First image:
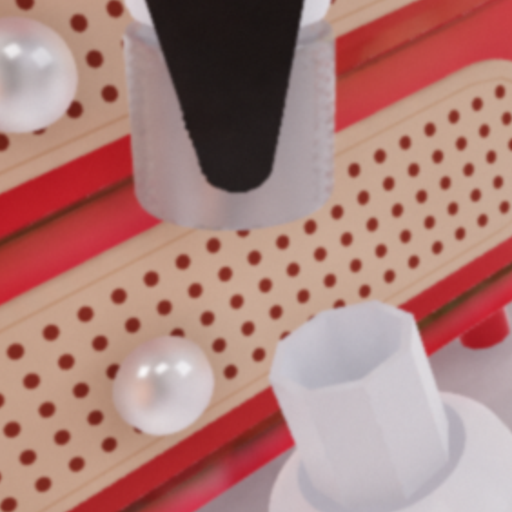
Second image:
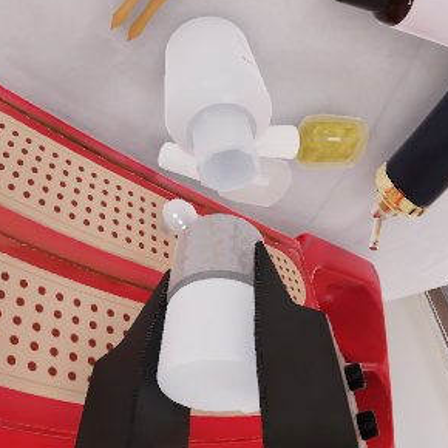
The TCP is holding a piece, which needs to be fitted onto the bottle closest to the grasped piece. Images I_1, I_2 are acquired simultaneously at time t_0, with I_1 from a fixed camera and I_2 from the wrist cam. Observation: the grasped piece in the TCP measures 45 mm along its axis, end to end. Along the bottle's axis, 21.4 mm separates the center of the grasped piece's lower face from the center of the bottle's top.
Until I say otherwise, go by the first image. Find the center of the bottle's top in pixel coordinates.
(341, 345)
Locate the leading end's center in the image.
(236, 193)
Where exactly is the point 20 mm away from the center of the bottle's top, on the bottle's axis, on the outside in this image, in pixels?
(293, 214)
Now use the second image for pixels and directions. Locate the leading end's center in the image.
(220, 247)
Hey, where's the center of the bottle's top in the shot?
(229, 169)
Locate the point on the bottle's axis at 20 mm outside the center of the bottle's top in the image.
(239, 222)
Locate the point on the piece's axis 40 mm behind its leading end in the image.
(217, 370)
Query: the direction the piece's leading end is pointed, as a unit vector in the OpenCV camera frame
[-0.01, -0.41, 0.91]
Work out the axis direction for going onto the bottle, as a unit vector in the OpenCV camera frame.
[-0.14, -0.64, 0.76]
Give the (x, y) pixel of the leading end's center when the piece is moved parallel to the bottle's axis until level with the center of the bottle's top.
(212, 192)
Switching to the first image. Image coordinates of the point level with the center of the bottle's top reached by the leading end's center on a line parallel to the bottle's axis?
(289, 327)
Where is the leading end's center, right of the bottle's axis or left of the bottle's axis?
left
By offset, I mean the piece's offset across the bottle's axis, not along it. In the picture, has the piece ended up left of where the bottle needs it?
Yes
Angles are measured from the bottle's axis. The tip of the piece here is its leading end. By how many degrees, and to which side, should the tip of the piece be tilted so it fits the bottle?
18° to the right
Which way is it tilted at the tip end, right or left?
left
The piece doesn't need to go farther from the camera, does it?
No, it doesn't.
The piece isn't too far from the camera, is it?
Yes, it is.
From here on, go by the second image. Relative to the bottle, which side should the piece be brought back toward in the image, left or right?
Right
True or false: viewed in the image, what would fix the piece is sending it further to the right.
True
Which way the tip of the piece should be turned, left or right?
It should be turned to the left.
